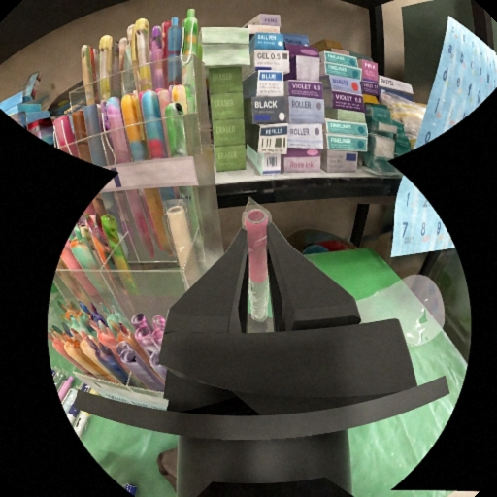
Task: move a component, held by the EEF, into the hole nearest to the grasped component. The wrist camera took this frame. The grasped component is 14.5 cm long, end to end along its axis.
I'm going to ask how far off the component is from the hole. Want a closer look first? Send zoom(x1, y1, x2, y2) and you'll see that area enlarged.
zoom(210, 250, 310, 350)
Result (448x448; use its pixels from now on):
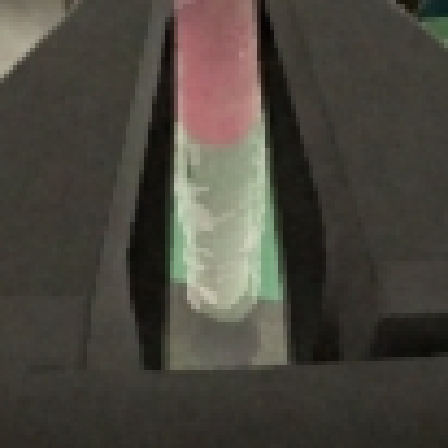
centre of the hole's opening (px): [225, 339]
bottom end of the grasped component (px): [224, 289]
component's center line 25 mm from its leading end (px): [222, 246]
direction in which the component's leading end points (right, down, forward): [0.05, 0.61, 0.79]
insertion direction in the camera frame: [0.05, 0.81, 0.58]
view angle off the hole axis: 35°
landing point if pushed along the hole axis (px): [224, 349]
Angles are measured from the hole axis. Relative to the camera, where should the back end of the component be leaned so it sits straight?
Away from the camera
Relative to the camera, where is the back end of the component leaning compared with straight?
Toward the camera
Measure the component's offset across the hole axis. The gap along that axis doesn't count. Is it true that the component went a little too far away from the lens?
No
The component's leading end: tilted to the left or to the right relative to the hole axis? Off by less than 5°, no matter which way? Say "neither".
neither
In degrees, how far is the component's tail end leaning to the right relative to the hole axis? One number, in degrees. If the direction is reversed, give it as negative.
0
